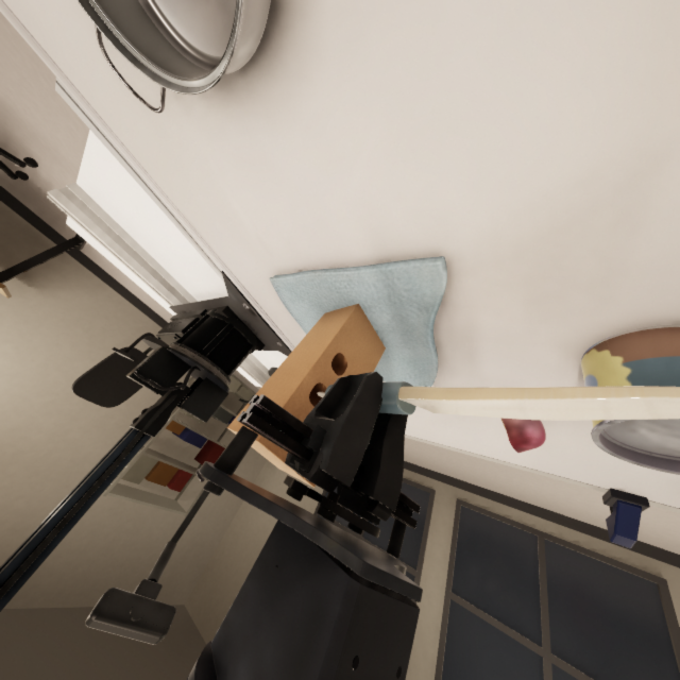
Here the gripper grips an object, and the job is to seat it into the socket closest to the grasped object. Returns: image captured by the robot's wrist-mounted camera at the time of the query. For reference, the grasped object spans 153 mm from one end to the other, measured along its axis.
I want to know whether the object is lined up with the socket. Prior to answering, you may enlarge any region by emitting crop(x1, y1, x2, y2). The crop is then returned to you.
crop(270, 360, 380, 470)
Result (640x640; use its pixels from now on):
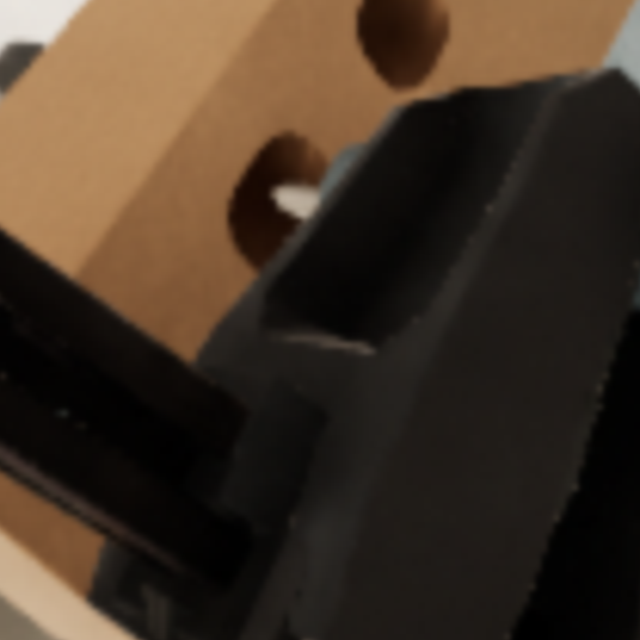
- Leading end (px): (299, 208)
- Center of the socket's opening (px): (286, 208)
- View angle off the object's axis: 33°
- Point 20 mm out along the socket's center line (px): (408, 220)
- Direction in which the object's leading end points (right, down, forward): [-0.61, 0.19, 0.77]
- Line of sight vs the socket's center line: 41°
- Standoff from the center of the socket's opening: 2 mm
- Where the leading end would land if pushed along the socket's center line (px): (287, 207)

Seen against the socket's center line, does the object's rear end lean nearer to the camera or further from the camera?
Nearer
